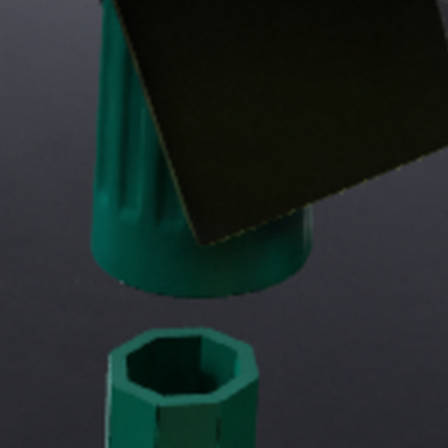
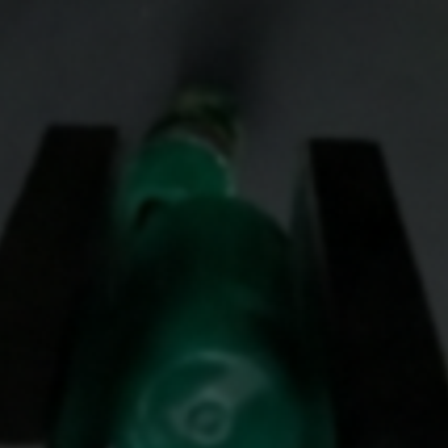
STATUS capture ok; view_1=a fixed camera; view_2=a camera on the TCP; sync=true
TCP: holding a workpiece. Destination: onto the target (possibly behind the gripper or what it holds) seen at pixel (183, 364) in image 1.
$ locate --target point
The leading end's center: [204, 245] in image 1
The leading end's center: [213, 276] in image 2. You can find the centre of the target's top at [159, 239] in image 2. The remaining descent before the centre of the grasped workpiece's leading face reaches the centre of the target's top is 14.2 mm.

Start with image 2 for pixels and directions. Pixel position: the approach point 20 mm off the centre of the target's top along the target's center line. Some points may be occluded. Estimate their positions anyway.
[141, 287]

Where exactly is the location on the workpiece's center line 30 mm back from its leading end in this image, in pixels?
[210, 400]

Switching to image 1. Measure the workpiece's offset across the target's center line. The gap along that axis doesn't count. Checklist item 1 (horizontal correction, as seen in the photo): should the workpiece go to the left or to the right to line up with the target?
Left

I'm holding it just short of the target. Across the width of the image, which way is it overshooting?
To the right.

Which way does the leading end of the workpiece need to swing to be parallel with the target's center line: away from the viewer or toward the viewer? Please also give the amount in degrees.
Toward, 2°

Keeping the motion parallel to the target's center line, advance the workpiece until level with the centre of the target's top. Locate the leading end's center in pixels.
[196, 407]

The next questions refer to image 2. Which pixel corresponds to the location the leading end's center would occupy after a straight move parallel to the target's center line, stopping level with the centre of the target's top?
[216, 243]

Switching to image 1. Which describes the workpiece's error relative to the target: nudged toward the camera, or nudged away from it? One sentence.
It's nudged toward the camera.

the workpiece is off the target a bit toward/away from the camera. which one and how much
toward, 6.5 mm

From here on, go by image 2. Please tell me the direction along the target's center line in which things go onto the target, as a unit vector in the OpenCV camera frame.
[-0.02, -0.11, 0.99]

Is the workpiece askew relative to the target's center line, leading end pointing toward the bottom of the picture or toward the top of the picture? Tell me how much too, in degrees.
Up, 1°
